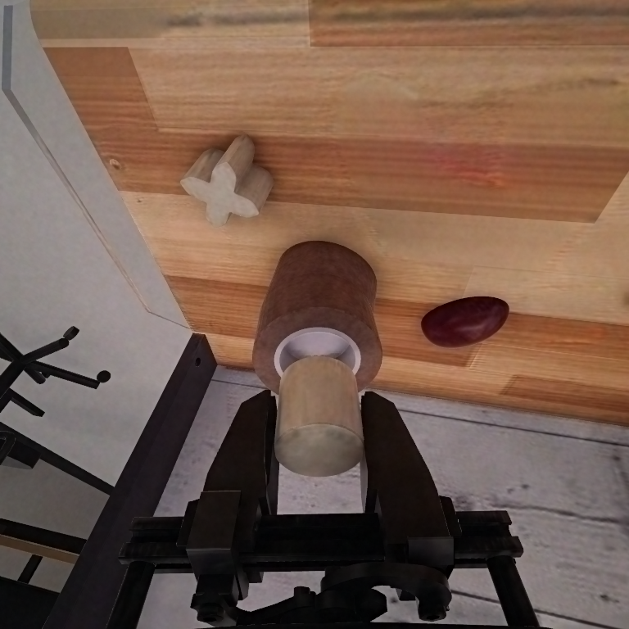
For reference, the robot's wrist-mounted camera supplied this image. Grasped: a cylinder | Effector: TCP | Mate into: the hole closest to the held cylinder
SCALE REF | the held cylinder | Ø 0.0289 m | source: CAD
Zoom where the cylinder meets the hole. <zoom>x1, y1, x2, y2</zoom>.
<zoom>160, 170, 440, 450</zoom>
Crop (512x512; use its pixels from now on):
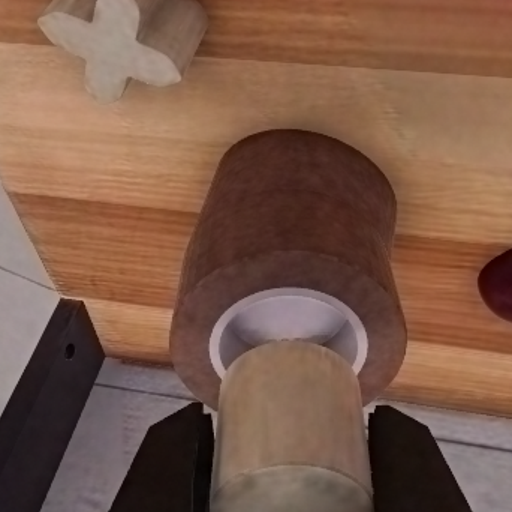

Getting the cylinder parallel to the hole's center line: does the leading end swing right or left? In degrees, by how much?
left, 1 degree

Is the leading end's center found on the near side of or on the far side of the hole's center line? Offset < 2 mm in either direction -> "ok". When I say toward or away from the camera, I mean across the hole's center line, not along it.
near side
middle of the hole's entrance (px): (288, 350)
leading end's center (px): (289, 390)
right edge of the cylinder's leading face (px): (359, 388)
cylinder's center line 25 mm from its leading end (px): (291, 494)
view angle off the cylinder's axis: 46 degrees
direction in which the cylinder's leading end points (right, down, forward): [-0.01, -0.58, 0.82]
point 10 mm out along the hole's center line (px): (289, 379)
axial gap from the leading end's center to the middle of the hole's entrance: 23.9 mm
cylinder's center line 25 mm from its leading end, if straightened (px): (293, 494)
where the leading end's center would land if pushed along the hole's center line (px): (287, 316)
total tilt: 1 degree
